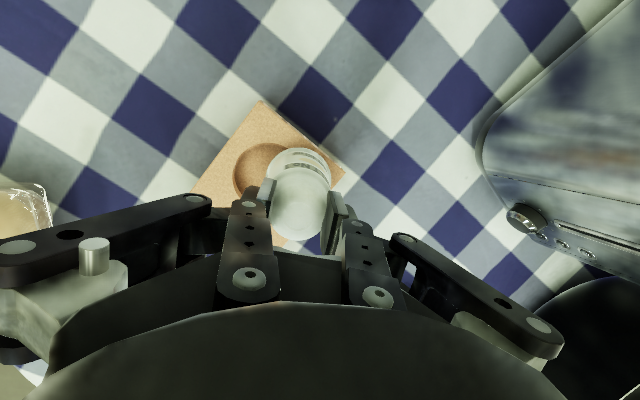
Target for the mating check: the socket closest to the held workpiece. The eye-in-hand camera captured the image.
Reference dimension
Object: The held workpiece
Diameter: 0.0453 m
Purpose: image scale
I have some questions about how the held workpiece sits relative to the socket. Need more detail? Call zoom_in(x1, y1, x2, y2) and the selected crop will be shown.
zoom_in(200, 40, 410, 250)
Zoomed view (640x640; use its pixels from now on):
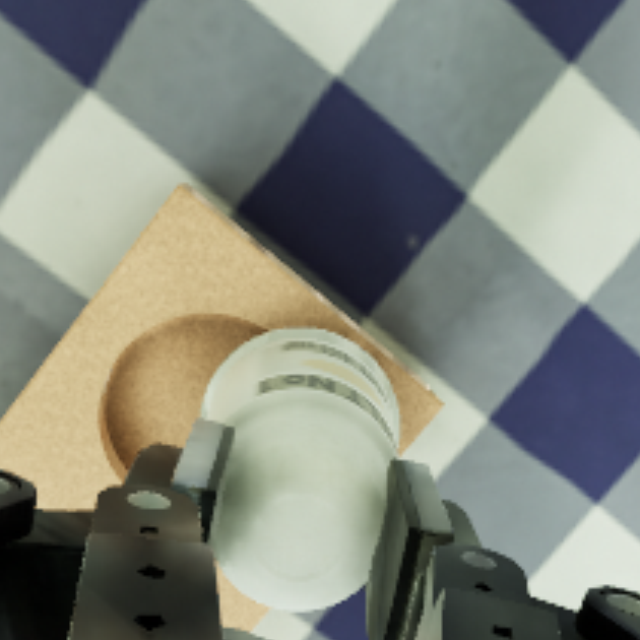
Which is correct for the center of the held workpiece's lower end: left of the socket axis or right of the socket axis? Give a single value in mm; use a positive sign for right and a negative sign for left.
20.4
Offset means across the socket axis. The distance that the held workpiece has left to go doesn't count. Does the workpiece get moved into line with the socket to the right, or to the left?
left
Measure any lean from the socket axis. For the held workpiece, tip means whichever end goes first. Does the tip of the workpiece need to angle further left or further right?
Further left
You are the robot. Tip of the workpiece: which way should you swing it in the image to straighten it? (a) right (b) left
b
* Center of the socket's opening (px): (210, 423)
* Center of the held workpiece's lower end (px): (300, 425)
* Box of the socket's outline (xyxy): [99, 313, 319, 524]
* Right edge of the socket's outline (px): (319, 419)
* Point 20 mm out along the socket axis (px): (208, 447)
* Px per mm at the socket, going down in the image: 4.2
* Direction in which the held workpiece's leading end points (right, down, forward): [-0.06, -0.31, 0.95]
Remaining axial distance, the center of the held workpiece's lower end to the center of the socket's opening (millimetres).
Can't tell exactly when looking along the axis: probably 0 to 8 mm. A look from the side would help.
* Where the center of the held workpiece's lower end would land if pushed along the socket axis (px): (299, 423)
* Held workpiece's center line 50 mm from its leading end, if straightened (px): (319, 497)
